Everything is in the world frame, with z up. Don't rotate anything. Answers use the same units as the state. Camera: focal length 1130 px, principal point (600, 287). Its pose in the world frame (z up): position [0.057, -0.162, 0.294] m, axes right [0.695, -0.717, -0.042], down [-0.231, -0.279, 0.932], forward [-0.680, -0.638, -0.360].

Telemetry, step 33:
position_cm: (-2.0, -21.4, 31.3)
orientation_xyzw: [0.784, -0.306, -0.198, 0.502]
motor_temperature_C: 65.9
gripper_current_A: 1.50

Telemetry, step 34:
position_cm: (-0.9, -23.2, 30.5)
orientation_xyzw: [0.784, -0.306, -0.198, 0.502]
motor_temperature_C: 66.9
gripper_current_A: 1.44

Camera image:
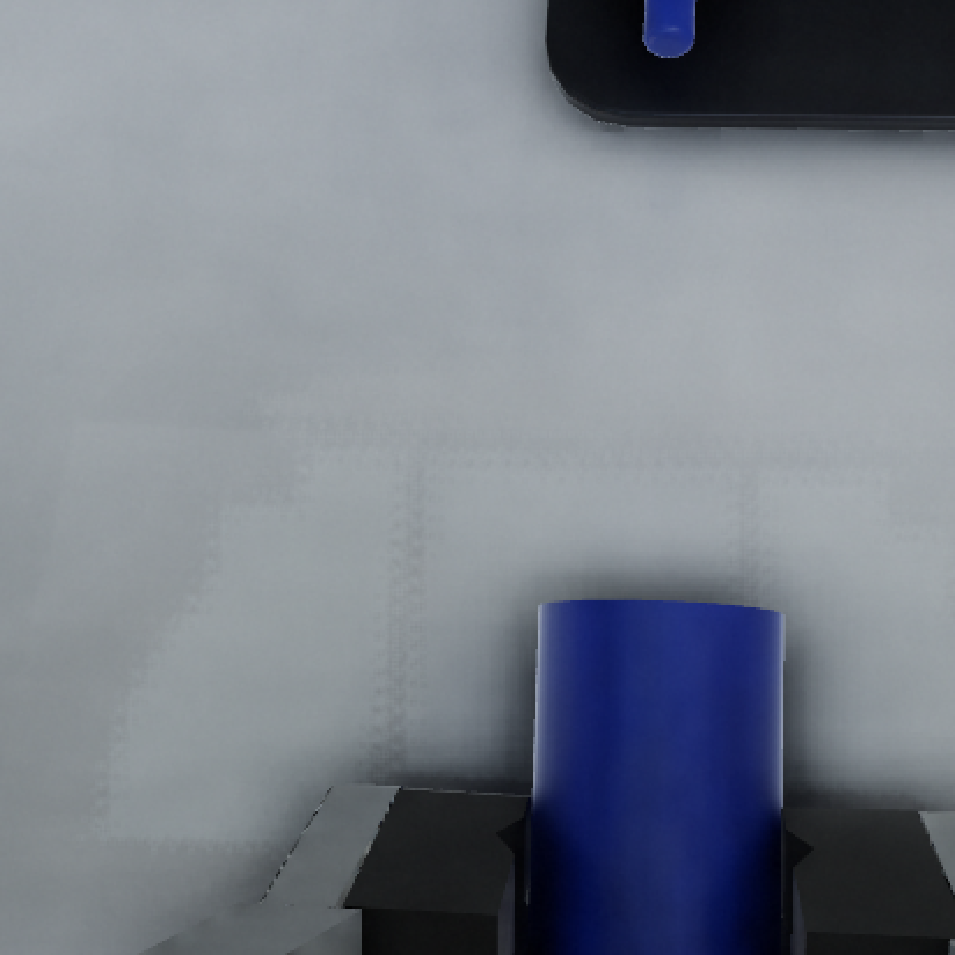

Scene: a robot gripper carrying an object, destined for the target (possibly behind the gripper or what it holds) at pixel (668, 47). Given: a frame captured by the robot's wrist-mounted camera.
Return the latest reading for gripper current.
1.44 A

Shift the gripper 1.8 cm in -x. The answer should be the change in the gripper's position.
(-1.8, 0.0, 0.0)
